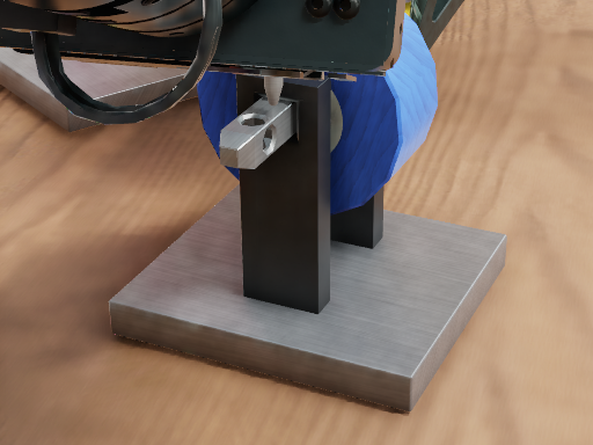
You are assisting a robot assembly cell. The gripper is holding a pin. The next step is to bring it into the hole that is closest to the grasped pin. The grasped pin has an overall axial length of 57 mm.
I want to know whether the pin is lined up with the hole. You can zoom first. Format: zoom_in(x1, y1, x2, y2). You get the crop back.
zoom_in(220, 10, 350, 140)
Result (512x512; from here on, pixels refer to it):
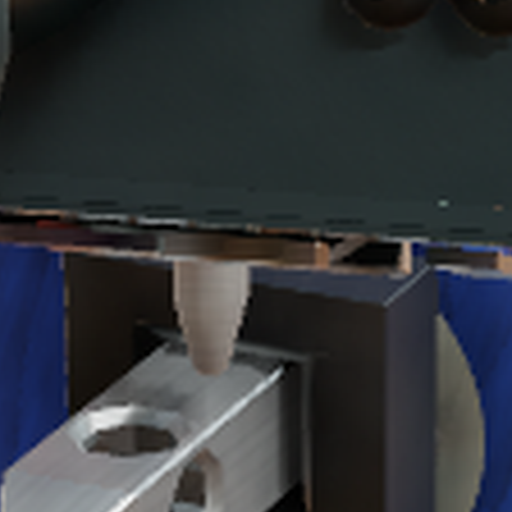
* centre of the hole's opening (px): [130, 431]
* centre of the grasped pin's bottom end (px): [210, 372]
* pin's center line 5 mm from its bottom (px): [210, 309]
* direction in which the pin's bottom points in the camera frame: [-0.01, 0.92, 0.39]
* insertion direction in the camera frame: [0.01, 0.88, 0.48]
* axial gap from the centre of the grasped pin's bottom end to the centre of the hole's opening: 0.0034 m
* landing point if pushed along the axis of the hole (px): [211, 414]
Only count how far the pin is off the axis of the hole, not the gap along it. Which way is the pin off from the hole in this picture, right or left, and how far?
Right, 6.2 mm
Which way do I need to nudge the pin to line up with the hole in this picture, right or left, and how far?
Left, 6.2 mm
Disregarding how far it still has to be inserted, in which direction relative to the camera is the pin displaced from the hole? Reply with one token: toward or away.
away
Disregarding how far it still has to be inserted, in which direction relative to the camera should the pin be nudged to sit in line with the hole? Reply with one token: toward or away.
toward
